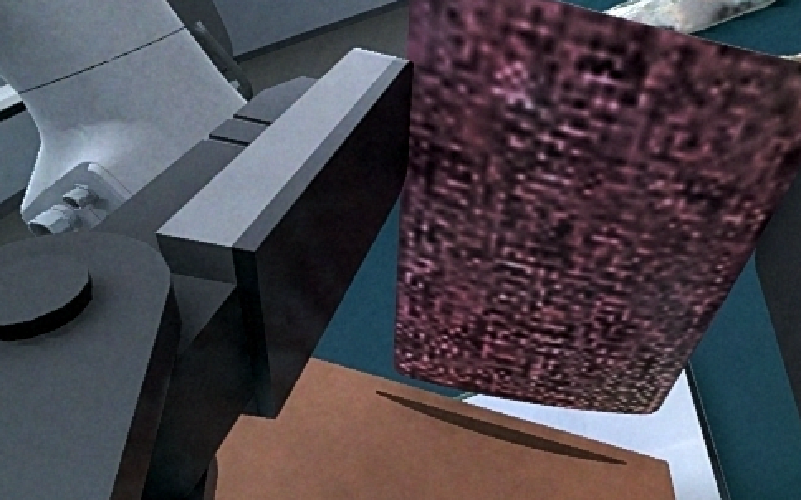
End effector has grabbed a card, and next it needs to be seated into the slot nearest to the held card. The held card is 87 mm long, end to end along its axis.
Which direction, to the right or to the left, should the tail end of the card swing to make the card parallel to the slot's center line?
Right

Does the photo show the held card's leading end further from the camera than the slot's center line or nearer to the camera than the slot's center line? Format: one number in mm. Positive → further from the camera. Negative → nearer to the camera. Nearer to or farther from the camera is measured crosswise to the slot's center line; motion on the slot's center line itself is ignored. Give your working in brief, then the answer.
Leading end at (528, 398), slot at (507, 434)
Gap along the axis ≈ 10.5 mm
Pushed straight in, it lands at (509, 435)
Its miss has a component of 0.7 px further from the camera
Scale that way ≈ 3.67 px/mm
Offset = 0.7 / 3.67 = 0.2 mm
=> 0.2

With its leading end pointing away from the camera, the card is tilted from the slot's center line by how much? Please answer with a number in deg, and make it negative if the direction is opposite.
21

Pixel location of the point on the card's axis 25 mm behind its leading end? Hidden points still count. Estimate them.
(550, 328)

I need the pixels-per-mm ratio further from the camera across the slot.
3.7
